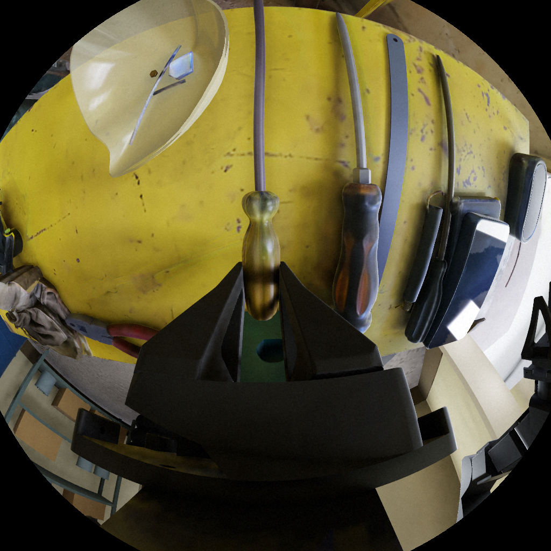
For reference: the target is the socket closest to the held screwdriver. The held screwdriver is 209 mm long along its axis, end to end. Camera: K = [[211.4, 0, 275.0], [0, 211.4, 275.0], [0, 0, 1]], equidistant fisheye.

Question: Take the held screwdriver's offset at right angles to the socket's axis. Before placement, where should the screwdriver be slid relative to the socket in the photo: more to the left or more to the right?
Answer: It should be slid more to the right.
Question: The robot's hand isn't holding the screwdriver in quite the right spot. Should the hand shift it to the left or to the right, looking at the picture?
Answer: It should shift it to the right.
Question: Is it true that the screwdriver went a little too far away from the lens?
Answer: Yes
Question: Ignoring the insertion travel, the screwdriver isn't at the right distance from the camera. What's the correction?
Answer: Bring it closer to the camera.
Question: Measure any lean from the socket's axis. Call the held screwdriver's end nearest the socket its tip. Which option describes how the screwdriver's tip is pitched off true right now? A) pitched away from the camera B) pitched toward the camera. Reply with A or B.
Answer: B
